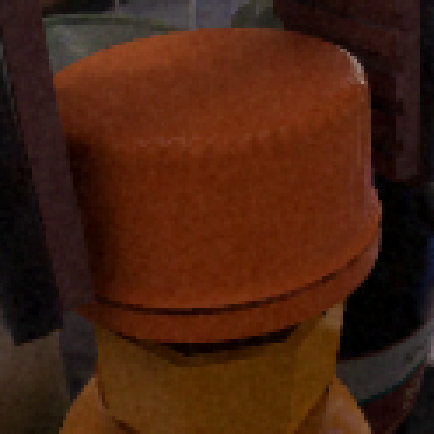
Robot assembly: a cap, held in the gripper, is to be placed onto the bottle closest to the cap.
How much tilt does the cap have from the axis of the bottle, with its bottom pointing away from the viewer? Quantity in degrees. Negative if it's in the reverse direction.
-9
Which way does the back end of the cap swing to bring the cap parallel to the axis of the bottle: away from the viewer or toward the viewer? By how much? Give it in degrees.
toward, 9°
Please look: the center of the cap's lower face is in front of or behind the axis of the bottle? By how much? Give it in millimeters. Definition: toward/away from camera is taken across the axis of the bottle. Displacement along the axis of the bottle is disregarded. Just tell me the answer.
behind, 0.2 mm
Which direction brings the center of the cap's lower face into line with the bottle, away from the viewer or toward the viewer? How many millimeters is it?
toward, 0.2 mm
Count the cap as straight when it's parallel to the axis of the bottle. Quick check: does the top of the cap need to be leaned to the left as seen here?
No.
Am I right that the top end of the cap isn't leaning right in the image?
Yes
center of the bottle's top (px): (212, 269)
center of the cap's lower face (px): (214, 241)
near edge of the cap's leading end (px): (212, 342)
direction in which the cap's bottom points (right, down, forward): [0.10, 0.84, 0.54]
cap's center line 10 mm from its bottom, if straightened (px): (213, 155)
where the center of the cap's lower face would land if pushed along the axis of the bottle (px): (214, 268)
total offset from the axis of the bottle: 0.3 mm
